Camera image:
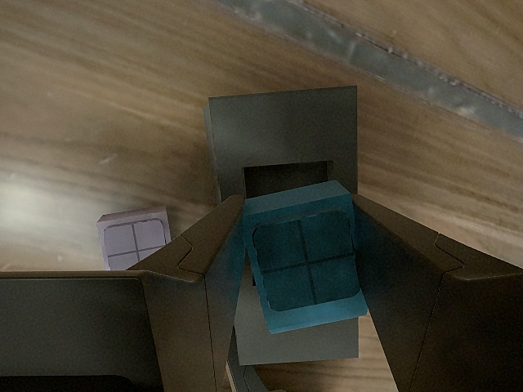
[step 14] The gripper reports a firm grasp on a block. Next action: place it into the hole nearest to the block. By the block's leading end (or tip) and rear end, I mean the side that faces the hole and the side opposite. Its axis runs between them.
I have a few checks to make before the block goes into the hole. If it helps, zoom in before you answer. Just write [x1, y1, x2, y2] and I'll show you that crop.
[170, 130, 430, 390]
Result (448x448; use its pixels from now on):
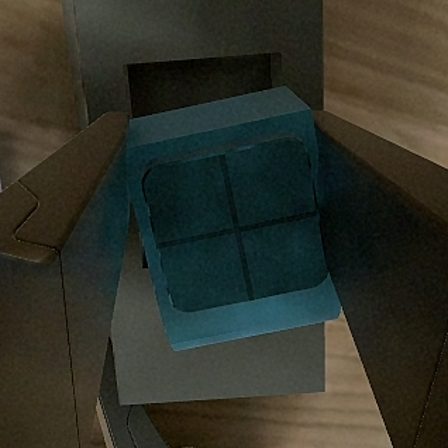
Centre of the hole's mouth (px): (208, 166)
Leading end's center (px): (228, 215)
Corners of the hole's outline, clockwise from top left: (122, 64), (281, 52), (286, 258), (142, 268)
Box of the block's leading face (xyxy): [124, 85, 324, 332]
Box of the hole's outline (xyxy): [122, 52, 286, 268]
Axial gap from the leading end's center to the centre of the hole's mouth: 21.5 mm
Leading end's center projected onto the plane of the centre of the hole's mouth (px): (218, 176)
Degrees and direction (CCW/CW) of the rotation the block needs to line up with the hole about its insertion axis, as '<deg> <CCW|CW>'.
8 CW
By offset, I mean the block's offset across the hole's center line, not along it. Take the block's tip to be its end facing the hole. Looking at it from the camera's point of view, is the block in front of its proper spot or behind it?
behind
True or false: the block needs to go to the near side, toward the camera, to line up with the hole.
True
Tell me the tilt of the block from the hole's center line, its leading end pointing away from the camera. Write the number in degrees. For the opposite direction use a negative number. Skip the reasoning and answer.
2
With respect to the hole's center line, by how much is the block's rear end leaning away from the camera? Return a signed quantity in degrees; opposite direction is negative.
-2
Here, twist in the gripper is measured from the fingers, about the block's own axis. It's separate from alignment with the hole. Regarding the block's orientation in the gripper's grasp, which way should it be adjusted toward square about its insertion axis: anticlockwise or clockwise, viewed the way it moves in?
Clockwise
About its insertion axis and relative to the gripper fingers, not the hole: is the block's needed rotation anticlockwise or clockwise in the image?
clockwise
